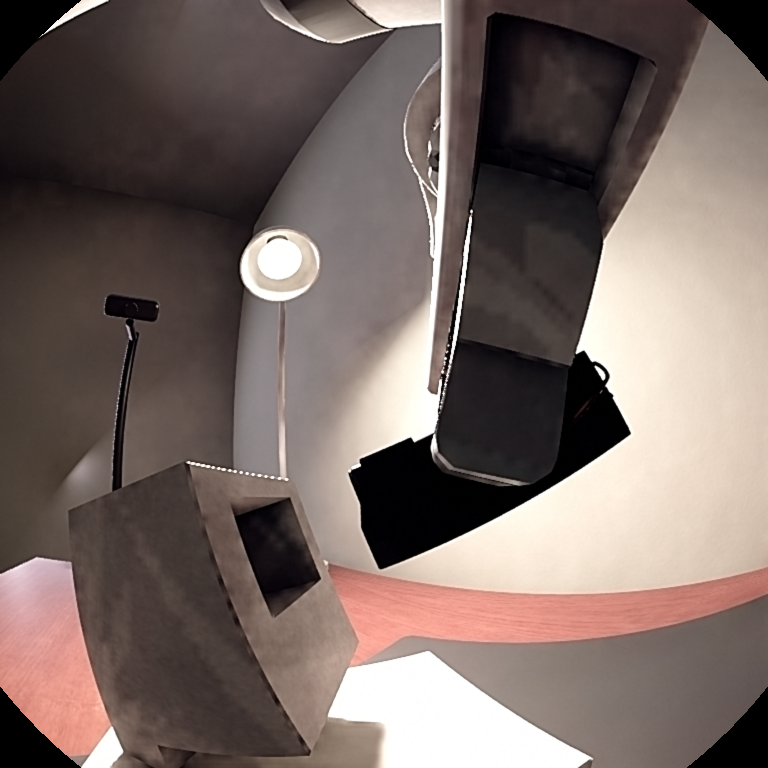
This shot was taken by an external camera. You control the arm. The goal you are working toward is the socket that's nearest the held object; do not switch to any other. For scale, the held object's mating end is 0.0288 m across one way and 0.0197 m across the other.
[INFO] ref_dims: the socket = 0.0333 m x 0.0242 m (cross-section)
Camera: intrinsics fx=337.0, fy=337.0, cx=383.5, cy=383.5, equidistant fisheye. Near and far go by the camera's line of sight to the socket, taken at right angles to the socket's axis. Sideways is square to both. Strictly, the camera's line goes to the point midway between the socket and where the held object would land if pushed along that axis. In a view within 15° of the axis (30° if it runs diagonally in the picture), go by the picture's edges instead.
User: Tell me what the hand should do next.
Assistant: Roll the held object 2 deg anticlockwise, as seen from its rear end. Then push it straight in.

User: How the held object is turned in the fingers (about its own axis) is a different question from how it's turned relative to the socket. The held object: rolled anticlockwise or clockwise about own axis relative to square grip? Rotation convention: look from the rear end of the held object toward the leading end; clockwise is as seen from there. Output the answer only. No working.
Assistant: Clockwise

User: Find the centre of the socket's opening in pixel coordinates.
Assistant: [282, 546]

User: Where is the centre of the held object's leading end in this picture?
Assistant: [369, 518]

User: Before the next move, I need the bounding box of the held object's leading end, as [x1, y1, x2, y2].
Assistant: [342, 474, 391, 569]

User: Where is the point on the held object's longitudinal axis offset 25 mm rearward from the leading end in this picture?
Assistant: [475, 470]

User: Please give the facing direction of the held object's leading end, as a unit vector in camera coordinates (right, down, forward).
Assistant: [-0.92, 0.40, -0.05]

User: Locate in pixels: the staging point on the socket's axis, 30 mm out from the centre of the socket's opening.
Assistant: [407, 502]

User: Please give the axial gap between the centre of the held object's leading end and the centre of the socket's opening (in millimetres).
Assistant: 21

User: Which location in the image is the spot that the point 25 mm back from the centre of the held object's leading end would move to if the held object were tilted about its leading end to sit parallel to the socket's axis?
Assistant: [476, 473]

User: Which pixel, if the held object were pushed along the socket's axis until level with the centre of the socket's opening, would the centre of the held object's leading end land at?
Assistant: [283, 547]
